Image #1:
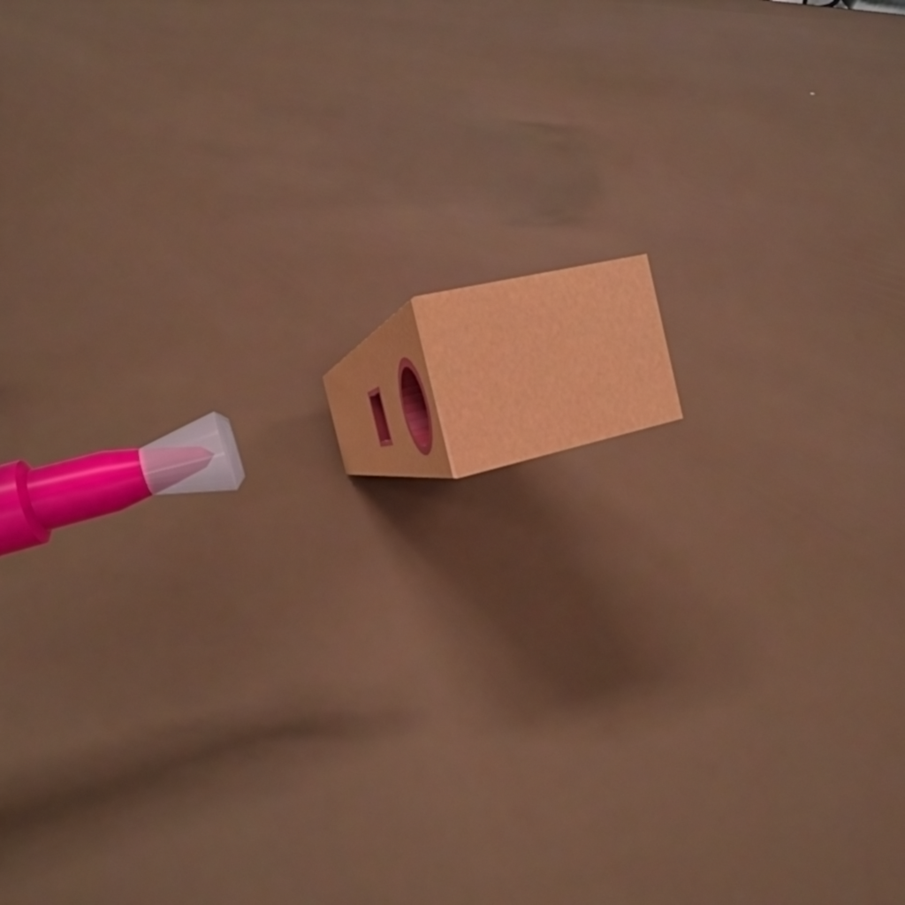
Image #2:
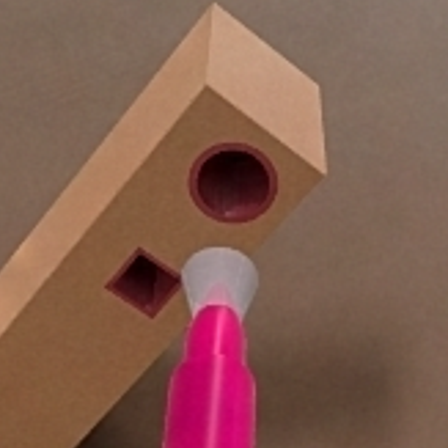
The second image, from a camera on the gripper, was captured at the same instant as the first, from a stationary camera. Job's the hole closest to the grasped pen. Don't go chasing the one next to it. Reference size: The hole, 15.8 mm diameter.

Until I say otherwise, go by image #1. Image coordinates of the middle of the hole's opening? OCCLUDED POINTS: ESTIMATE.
(414, 406)

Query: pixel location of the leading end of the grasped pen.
(236, 448)

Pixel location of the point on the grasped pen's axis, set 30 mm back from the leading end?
(64, 493)

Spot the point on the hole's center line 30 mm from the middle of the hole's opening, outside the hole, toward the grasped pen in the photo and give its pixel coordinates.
(259, 442)

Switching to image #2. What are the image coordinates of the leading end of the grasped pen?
(220, 273)

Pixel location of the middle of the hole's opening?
(233, 183)

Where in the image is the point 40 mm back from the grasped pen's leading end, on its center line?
(211, 406)

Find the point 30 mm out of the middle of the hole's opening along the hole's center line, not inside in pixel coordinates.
(230, 253)

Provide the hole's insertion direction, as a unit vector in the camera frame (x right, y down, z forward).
[-0.01, -0.61, 0.79]

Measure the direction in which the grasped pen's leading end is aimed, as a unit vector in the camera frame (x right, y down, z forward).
[0.00, -0.66, 0.75]

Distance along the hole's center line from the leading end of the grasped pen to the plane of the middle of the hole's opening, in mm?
34.1 mm

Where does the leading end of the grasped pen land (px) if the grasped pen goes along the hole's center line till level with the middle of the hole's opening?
(224, 193)

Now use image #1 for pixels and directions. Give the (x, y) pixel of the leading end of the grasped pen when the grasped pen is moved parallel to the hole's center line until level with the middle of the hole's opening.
(410, 407)

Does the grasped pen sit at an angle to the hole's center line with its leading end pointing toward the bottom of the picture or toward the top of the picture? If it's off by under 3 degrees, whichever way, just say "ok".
ok

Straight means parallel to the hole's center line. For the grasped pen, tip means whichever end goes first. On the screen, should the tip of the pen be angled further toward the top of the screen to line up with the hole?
No

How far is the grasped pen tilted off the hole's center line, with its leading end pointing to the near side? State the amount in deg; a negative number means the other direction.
3.5

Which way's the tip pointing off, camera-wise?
Toward the camera.

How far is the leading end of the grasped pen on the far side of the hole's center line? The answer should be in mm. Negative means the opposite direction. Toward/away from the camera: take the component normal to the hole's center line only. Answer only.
2.9
